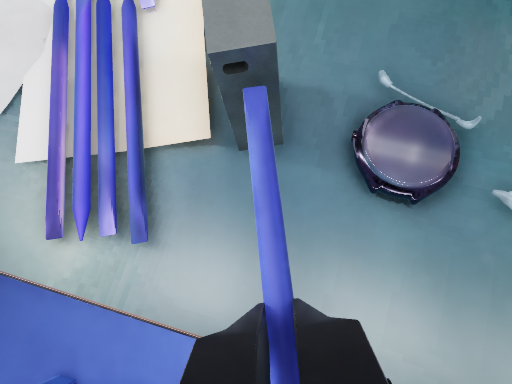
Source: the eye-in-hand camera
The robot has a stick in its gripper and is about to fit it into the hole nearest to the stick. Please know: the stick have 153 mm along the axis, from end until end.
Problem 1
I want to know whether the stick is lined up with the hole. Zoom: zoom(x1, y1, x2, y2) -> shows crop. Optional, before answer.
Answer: zoom(170, 20, 310, 160)
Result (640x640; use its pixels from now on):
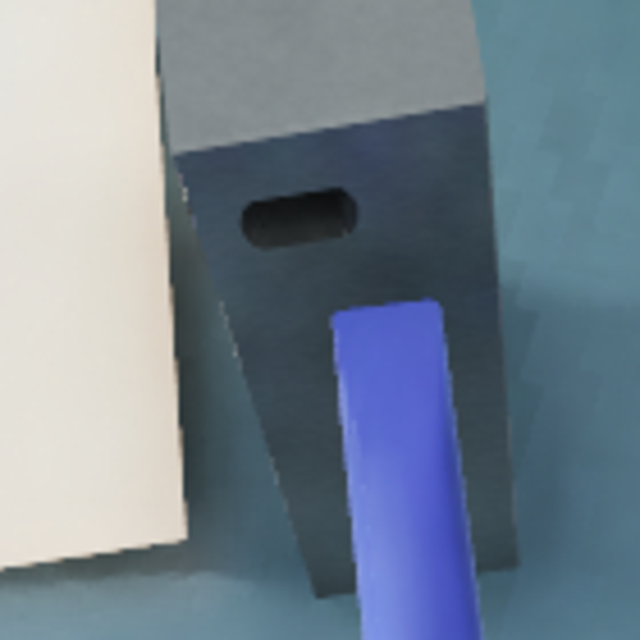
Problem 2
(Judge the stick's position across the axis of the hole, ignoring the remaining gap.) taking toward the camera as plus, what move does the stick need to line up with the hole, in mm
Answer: +2.3 mm
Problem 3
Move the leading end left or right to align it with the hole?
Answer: Left
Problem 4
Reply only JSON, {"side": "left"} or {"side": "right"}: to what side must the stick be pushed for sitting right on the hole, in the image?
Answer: {"side": "left"}
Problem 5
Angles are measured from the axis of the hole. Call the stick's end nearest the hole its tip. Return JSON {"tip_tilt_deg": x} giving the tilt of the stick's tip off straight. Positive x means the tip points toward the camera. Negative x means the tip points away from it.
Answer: {"tip_tilt_deg": -8}
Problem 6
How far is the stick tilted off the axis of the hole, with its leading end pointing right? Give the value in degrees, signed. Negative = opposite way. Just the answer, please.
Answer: 1
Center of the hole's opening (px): [299, 219]
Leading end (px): [385, 307]
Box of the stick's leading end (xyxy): [330, 295, 440, 320]
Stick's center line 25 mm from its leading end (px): [417, 583]
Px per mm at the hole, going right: 13.0
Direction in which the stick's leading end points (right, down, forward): [-0.09, -0.89, 0.44]
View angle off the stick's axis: 50°
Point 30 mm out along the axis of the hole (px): [345, 573]
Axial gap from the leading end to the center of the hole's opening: 7.3 mm
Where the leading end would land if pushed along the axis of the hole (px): [373, 227]
